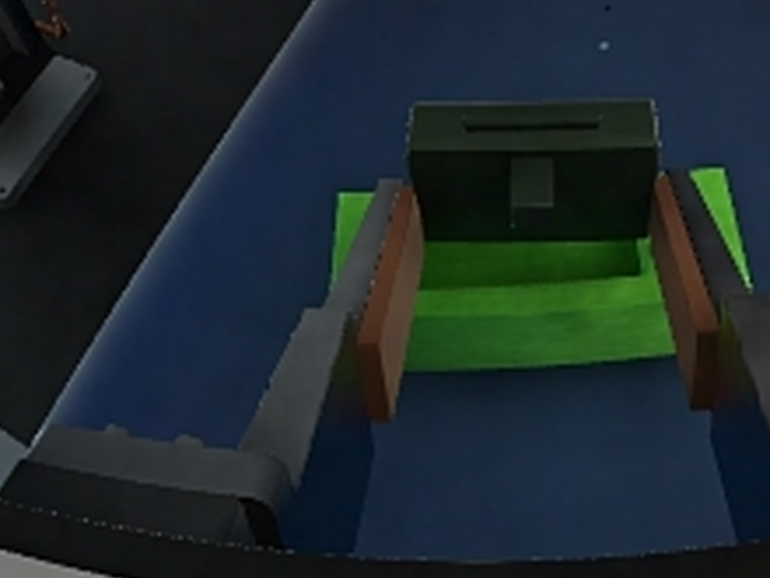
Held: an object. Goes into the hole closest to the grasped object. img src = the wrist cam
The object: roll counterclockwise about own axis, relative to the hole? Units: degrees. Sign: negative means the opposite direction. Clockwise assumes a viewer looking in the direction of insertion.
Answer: -3
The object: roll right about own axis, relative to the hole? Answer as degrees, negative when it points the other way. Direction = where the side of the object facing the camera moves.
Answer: -3
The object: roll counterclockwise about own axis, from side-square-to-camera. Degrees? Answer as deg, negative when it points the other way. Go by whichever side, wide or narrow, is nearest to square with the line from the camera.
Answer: -2
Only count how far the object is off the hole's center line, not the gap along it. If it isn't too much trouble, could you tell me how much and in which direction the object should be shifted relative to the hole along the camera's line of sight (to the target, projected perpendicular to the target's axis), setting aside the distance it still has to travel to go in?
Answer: 2.0 mm toward the camera
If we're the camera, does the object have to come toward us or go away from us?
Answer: toward us
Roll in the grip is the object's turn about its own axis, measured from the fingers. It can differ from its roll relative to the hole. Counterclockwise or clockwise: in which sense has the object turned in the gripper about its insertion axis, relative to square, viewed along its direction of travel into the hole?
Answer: Clockwise
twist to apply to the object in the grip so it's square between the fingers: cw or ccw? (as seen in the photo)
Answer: ccw
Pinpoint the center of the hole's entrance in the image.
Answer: (526, 245)
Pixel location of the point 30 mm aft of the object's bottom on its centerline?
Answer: (531, 120)
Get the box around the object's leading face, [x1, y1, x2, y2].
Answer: [422, 181, 650, 244]
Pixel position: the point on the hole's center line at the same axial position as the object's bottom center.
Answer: (524, 223)
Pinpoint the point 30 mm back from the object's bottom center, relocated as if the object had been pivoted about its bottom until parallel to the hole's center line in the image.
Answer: (531, 121)
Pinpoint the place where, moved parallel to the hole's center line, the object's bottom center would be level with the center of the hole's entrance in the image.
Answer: (537, 236)
